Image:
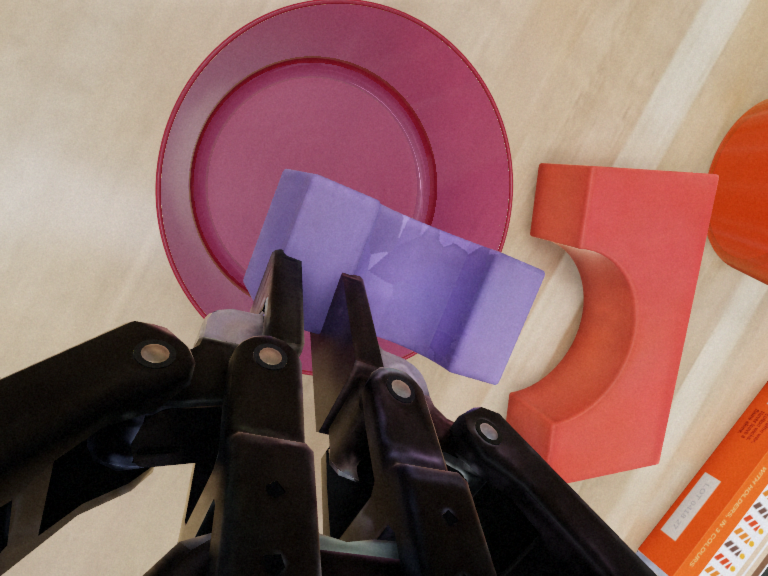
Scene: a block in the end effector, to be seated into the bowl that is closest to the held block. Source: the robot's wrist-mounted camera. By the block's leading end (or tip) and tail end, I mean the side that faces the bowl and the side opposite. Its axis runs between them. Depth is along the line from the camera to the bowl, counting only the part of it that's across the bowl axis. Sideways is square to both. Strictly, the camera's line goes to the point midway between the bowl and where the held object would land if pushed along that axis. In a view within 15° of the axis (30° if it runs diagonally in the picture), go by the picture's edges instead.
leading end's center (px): (369, 264)
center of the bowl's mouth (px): (356, 204)
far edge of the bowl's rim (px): (491, 271)
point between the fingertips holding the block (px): (306, 290)
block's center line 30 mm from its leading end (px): (405, 285)
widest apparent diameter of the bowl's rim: 371 px
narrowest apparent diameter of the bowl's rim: 348 px
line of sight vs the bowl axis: 19.7 degrees
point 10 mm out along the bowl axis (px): (367, 207)
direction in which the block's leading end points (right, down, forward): [-0.35, -0.24, 0.90]
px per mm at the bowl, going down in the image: 3.1

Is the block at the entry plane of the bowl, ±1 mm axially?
yes
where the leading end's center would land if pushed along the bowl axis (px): (369, 264)

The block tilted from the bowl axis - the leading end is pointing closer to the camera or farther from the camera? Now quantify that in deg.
farther, 0.9 degrees

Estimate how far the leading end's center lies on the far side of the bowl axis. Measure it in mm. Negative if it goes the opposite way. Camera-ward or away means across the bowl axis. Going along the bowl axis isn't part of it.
+12.7

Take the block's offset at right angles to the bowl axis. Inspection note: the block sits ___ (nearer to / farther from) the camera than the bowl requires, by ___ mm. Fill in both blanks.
Farther from, 12.7 mm

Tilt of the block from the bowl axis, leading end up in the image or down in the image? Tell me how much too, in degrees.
0.0 degrees
